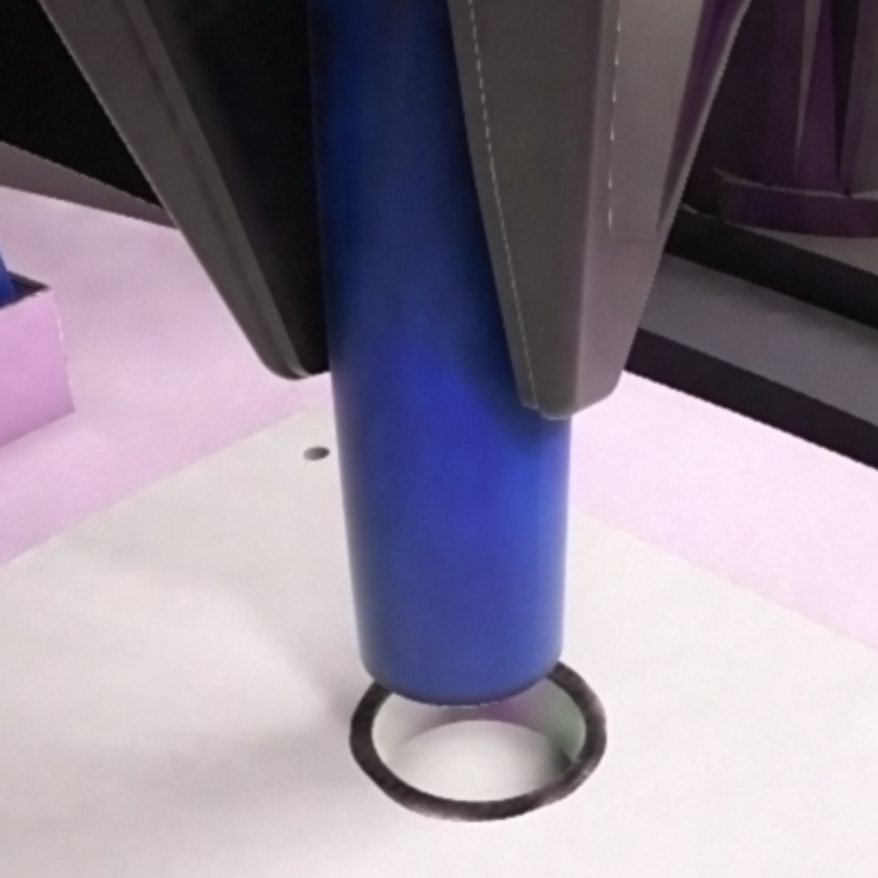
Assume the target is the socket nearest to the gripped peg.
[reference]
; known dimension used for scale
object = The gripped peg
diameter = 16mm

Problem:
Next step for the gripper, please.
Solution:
Shift the gripped peg 1 mm right and 2 mm farther from the camera. Then push it straight in.
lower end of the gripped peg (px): (460, 642)
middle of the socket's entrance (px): (478, 723)
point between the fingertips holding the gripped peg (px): (451, 386)
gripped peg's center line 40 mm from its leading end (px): (448, 122)
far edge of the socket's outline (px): (476, 656)
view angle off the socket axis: 48 deg
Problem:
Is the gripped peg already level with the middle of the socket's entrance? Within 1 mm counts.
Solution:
no
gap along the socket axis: 10 mm
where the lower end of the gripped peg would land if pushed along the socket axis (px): (463, 737)
